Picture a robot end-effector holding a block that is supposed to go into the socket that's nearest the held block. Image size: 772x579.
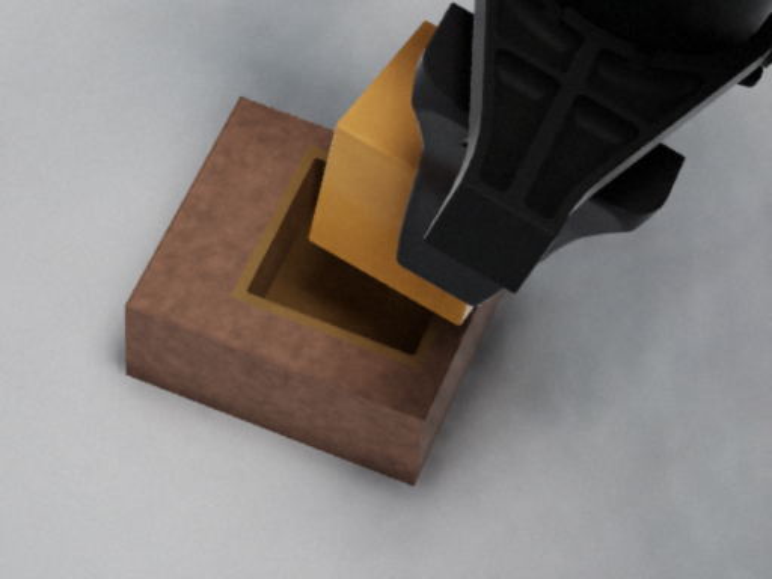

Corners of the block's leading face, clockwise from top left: [392, 134], [541, 217], [458, 327], [305, 240]
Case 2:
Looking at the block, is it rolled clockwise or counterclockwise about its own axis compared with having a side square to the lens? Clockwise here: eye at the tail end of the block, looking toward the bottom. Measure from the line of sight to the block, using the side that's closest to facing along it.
Clockwise
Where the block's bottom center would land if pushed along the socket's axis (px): [423, 239]
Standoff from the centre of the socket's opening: 4.2 mm
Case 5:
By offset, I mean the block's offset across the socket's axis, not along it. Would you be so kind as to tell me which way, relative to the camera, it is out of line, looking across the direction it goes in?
Away from the camera
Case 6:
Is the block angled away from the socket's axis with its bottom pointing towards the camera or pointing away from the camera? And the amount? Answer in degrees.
6° towards
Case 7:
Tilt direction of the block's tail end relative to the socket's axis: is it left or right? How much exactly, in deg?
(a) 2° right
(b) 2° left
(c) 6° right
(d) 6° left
c
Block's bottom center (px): [424, 228]
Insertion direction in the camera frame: [-0.07, 0.54, 0.84]
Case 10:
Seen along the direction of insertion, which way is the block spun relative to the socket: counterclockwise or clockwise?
It's spun clockwise.
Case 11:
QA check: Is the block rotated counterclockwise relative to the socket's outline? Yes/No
No
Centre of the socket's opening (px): [363, 254]
